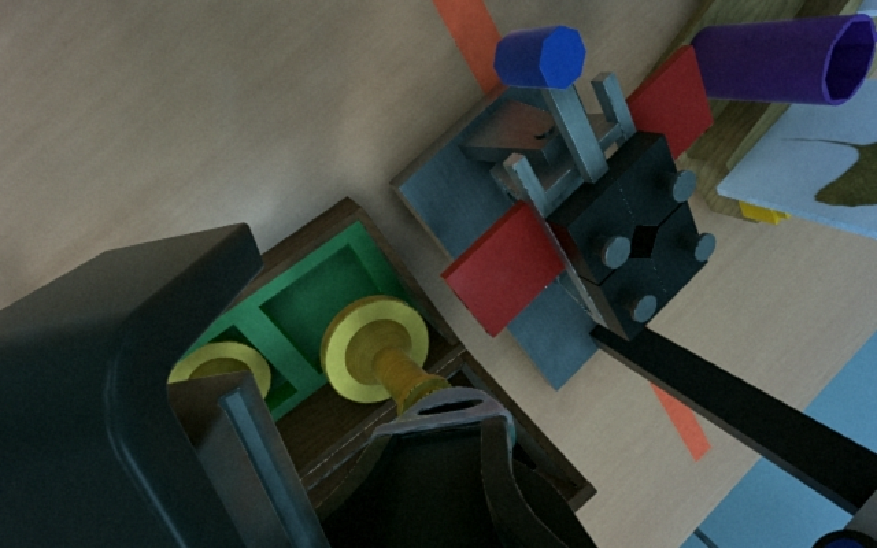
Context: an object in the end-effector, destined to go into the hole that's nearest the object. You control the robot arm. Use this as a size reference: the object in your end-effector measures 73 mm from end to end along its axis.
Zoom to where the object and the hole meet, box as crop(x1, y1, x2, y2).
crop(250, 140, 580, 470)
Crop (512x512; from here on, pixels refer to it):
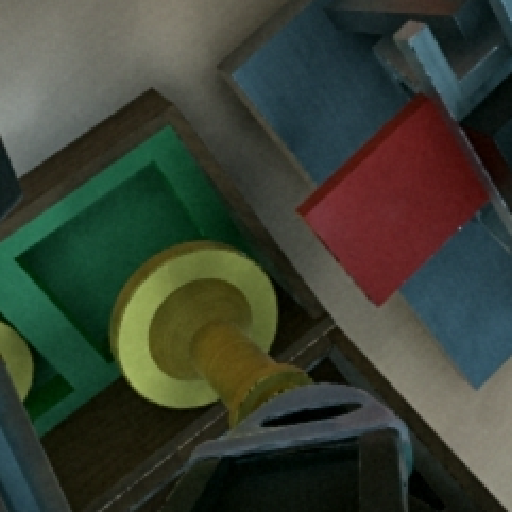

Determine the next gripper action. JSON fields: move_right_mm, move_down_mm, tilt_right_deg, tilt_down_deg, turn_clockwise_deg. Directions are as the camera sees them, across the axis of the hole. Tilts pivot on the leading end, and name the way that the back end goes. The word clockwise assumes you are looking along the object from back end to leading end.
{"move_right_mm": -5.9, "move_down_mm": -0.4, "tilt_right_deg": -2, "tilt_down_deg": 5, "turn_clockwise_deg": 0}

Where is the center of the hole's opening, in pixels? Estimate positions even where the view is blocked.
[130, 266]

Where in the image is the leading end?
[192, 320]

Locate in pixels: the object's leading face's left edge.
[109, 341]

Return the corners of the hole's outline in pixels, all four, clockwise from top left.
[12, 258], [154, 158], [232, 272], [108, 365]

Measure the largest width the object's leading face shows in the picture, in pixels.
171 px

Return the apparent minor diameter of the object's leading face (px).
143 px

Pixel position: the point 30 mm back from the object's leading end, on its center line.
[244, 377]

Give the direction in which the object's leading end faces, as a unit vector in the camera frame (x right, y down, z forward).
[-0.47, -0.26, 0.84]

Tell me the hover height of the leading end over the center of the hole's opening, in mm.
33.4 mm

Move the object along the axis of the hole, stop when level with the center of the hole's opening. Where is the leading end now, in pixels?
[151, 263]

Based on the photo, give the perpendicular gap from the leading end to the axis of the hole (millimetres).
5.9 mm
